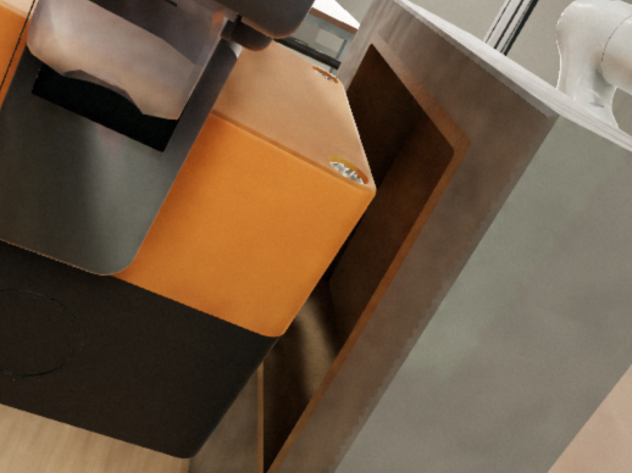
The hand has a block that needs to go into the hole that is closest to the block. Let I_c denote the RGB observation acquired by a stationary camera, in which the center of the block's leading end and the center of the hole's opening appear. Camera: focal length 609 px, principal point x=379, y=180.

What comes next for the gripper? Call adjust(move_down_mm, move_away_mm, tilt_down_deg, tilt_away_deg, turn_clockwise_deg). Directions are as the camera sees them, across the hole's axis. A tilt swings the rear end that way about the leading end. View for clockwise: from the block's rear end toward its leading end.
adjust(-7.5, -8.1, 5, 1, -1)
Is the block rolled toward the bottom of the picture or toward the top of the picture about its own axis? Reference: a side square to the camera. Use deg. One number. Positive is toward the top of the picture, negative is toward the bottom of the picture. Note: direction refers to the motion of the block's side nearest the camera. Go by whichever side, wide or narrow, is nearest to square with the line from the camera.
-27
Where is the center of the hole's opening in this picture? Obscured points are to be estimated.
x=327, y=222
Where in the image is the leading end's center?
x=284, y=242
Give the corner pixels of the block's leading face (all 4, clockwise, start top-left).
x=344, y=81, x=383, y=197, x=202, y=464, x=230, y=267
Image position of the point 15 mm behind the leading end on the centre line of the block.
x=223, y=214
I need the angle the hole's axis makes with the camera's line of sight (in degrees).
74
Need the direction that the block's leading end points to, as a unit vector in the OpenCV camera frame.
[0.83, 0.44, 0.33]
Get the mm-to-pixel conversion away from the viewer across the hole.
1.3
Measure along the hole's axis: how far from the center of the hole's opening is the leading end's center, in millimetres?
5.3 mm
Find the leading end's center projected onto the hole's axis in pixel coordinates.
x=304, y=213
